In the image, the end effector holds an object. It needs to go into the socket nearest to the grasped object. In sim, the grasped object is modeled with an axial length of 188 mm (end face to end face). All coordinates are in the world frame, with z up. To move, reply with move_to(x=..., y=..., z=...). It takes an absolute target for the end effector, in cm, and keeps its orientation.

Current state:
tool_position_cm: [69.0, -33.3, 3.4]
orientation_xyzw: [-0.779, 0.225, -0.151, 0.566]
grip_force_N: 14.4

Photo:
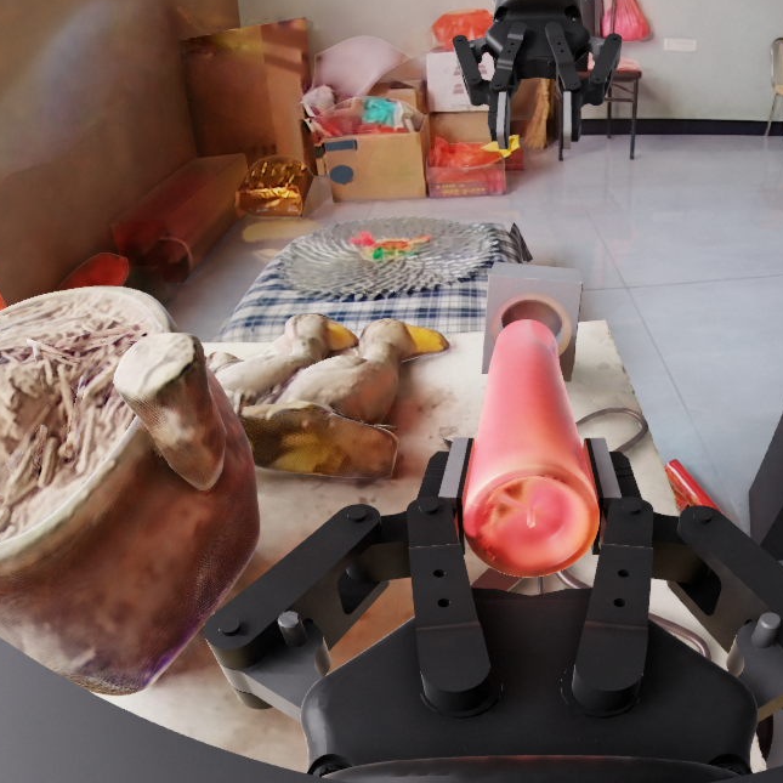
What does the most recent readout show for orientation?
[-0.779, 0.225, -0.151, 0.566]
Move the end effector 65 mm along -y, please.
move_to(x=69.0, y=-39.8, z=3.4)
